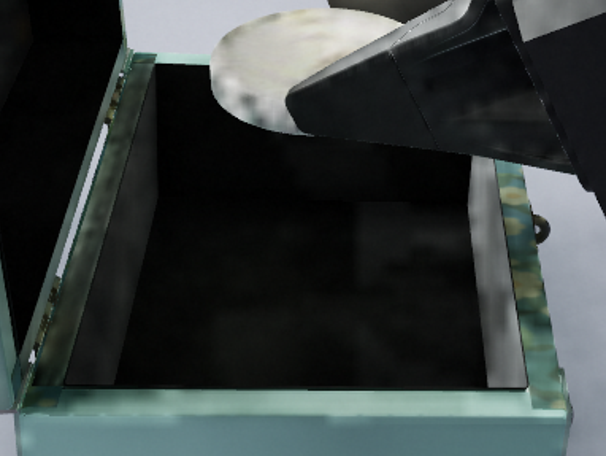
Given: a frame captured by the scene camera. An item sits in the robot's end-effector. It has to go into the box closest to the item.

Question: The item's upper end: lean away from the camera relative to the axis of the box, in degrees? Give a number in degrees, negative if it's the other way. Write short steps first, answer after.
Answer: If it were straight, the item would be seen about 60° from end-on
It's seen about 62° from end-on
Its upper end leans 62 - 60 = 2° away from the camera, so its lower end points towards the camera
Answer: 2
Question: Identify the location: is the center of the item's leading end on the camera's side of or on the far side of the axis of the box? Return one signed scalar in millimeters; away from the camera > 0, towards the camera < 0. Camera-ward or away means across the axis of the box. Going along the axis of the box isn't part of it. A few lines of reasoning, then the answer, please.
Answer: Lower end at (322, 83), box at (312, 200)
Gap along the axis ≈ 36.1 mm
Pushed straight in, it lands at (317, 197)
Its miss has a component of 3.1 px away from the camera
Scale that way ≈ 2.15 px/mm
Offset = 3.1 / 2.15 = 1.4 mm
Answer: 1.4
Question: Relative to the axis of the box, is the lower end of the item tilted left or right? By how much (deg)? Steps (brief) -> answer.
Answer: Lower end at (322, 83)
10 mm back along its center line: (322, 49)
If it were straight, that would be at (323, 49)
The difference has a component of 1.6 px left
At about 3.9 px/mm, that's 1.6 / 3.9 = 0.4 mm
Its upper end leans asin(0.4 / 10) = 2° that way, so its lower end points right
Answer: right, 2°
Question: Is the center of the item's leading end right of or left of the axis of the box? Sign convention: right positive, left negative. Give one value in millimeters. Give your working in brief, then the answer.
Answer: Lower end at (322, 83), box at (312, 200)
Gap along the axis ≈ 36.1 mm
Pushed straight in, it lands at (317, 197)
Its miss has a component of 4.5 px right
Scale that way ≈ 3.7 px/mm
Offset = 4.5 / 3.7 = 1.2 mm
Answer: 1.2
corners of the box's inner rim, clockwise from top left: (154, 62), (481, 75), (528, 388), (62, 386)
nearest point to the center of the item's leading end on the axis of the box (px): (317, 86)
